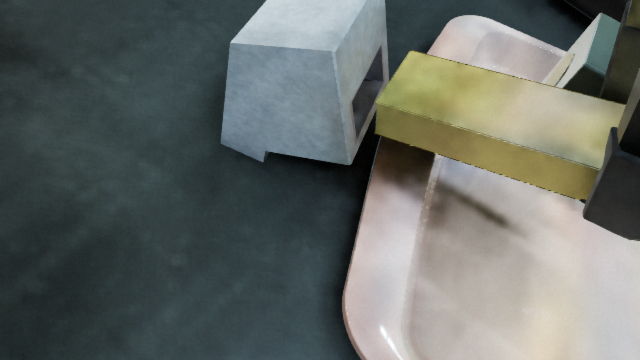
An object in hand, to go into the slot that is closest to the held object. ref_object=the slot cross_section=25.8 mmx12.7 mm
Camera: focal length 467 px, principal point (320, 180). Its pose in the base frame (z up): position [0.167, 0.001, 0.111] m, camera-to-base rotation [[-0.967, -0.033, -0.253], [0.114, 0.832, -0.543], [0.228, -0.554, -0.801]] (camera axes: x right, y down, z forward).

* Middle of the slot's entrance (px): (369, 91)
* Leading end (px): (392, 90)
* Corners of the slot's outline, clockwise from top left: (381, 44), (383, 81), (356, 139), (351, 102)
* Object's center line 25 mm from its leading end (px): (483, 117)
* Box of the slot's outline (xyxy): [351, 44, 383, 139]
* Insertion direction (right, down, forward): [-0.92, -0.17, 0.35]
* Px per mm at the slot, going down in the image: 3.7
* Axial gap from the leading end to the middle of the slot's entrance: 5.8 mm
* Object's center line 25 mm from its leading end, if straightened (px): (488, 101)
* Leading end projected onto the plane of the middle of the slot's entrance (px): (371, 88)
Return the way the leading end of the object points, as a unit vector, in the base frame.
[0.78, -0.56, -0.28]
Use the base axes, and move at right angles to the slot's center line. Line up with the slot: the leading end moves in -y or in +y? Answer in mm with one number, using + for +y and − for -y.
1.7
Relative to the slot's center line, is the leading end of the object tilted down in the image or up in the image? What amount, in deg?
9.5 deg up
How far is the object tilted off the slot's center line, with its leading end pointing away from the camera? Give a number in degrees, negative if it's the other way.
1.4
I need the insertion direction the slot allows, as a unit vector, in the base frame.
[0.81, -0.44, -0.39]
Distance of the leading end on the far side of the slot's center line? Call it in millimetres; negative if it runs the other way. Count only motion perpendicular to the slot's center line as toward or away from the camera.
2.1
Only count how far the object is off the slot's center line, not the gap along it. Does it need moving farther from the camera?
No.
